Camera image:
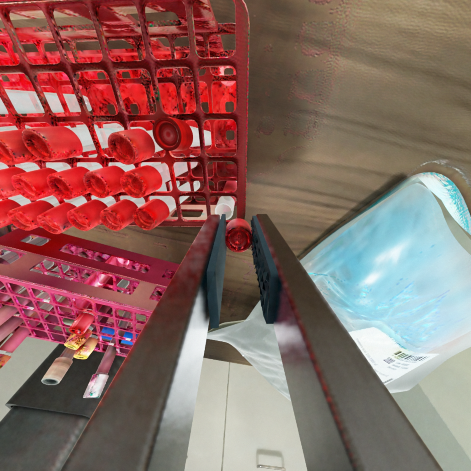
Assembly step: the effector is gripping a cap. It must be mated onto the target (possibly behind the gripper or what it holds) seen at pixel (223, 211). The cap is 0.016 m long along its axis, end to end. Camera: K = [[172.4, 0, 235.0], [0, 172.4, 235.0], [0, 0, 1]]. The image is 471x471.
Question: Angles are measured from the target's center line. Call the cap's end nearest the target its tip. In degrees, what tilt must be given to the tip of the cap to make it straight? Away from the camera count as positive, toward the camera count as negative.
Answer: -11°

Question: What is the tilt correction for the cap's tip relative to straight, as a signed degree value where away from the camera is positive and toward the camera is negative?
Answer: -11°

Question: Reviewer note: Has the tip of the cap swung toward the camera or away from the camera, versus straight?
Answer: The tip has swung 11° away from the camera.

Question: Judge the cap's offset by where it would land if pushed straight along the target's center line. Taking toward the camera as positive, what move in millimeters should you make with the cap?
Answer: 6 mm

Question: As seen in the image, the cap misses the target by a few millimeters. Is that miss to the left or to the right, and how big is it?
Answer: To the right, 10 mm

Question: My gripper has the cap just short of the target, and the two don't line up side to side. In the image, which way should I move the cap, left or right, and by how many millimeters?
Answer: Left, 10 mm
